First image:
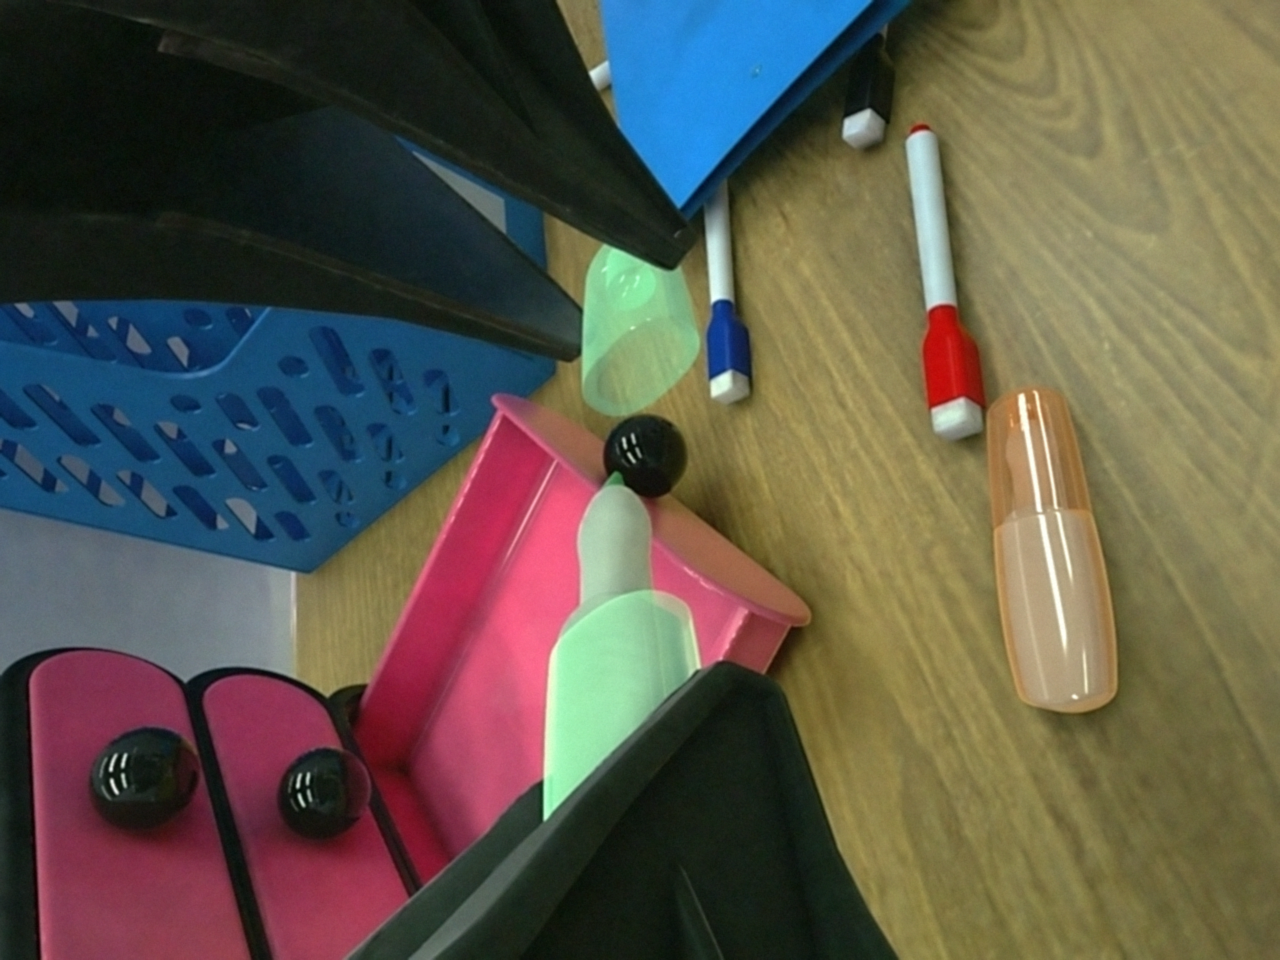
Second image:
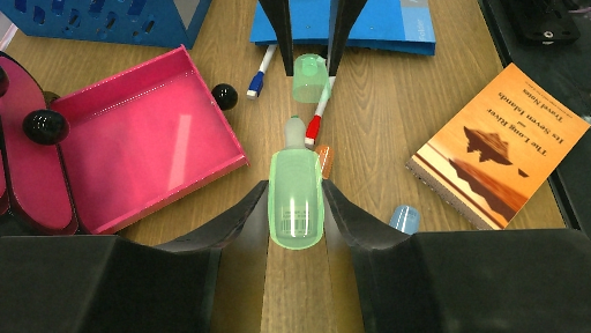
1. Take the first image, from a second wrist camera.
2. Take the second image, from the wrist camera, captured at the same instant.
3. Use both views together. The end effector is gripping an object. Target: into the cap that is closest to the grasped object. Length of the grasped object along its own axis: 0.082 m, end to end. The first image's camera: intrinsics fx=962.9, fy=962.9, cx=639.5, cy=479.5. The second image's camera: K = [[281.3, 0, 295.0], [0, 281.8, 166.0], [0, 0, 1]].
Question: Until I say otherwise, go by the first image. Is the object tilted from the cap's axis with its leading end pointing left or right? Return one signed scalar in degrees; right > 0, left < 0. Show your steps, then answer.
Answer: Leading end at (611,478)
30 mm back along its center line: (617,618)
If it were straight, that would be at (621,619)
The difference has a component of 3.8 px left
At about 6.64 px/mm, that's 3.8 / 6.64 = 0.6 mm
Its tail end leans asin(0.6 / 30) = 1° that way, so its leading end points right
=> 1

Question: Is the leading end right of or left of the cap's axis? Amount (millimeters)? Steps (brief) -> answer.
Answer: Leading end at (611,478), cap at (640,368)
Gap along the axis ≈ 17.6 mm
Pushed straight in, it lands at (606,410)
Its miss has a component of 37.9 px left
Scale that way ≈ 5.5 px/mm
Offset = 37.9 / 5.5 = 6.9 mm
=> 6.9 mm left

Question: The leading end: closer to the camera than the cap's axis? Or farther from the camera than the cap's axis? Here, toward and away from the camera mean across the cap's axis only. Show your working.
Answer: The first image: leading end at (611,478), cap at (640,368)
The second image: leading end at (294,115), cap at (311,94)
Let g be the gap along the axis, d the offset away from the first image's camera, and s the offset to the right in the first image
s ≈ -6.9 mm
In the first image it looks 18.0 mm out along the axis: 0.63 g + 0.77 d + 0.02 s = 18.0
In the second image it looks -11.4 mm across the axis (right is positive): -0.78 d + 0.63 s = -11.4
Solving: g = 17.7 mm, d = 9.0 mm
=> Farther
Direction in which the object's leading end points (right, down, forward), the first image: [-0.05, -0.71, 0.70]
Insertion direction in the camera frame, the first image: [-0.07, -0.71, 0.70]
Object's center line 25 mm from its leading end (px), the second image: (295,146)
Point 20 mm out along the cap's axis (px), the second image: (313,116)
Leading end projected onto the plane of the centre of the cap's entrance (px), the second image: (294,96)

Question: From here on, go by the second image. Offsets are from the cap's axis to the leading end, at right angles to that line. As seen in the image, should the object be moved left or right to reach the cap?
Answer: Right

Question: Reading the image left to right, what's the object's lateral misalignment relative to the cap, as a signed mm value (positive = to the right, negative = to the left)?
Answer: -11.4 mm
